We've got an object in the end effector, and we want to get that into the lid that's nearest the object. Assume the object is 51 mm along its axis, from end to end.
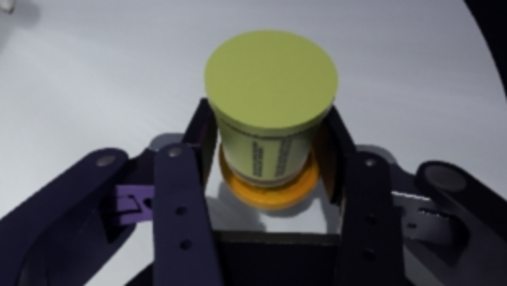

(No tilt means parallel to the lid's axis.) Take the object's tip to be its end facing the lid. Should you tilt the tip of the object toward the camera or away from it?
away

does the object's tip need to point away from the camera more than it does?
yes

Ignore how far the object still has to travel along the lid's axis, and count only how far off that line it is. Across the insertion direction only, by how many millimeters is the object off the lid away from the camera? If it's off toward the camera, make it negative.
-3.2 mm

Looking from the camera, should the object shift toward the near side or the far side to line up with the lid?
Far side

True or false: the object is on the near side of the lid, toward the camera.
True

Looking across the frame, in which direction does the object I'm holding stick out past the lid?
To the left.
